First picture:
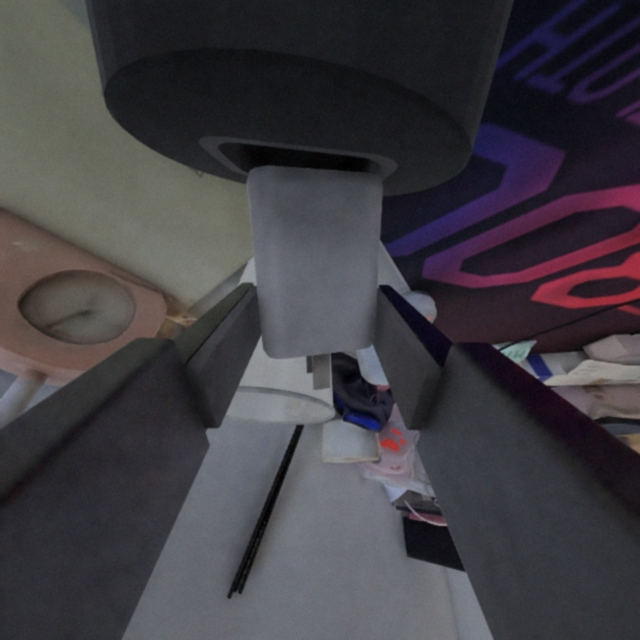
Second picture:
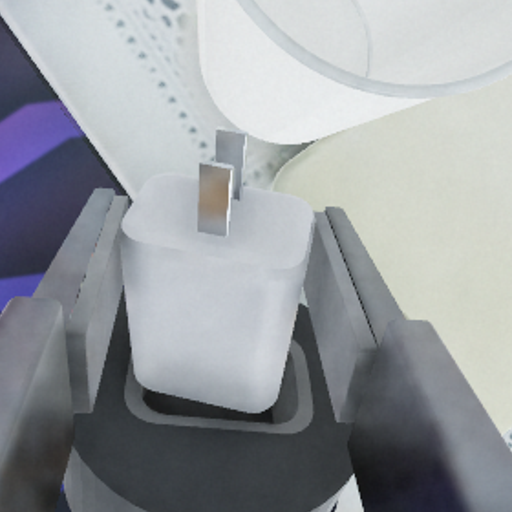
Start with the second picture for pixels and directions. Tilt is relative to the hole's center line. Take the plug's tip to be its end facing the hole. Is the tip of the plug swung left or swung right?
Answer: It's swung right.
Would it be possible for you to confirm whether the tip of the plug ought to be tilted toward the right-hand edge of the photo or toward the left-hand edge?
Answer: It ought to be tilted toward the left-hand edge.
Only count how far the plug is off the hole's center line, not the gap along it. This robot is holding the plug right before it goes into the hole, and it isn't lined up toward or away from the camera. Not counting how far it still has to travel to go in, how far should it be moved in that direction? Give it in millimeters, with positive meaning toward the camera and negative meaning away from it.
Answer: -1 mm
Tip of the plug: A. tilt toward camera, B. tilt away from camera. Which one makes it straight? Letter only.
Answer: A
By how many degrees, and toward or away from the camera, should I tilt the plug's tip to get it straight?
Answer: 5.6 degrees, toward the camera.
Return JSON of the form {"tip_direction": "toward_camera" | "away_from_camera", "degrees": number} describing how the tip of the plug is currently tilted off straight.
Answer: {"tip_direction": "away_from_camera", "degrees": 5.6}
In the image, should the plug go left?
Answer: No
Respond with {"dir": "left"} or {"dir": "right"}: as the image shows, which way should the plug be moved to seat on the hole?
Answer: {"dir": "right"}
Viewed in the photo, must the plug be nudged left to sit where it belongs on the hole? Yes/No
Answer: No
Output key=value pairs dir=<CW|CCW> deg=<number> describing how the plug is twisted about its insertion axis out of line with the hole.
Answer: dir=CW deg=13.2
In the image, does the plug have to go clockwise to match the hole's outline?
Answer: No.
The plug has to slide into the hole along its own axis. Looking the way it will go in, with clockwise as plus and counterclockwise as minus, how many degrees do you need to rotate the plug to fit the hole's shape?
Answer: -13.2°
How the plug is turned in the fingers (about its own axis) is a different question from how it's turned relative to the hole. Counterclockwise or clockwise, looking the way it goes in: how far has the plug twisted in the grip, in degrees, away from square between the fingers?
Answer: clockwise, 13.6 degrees
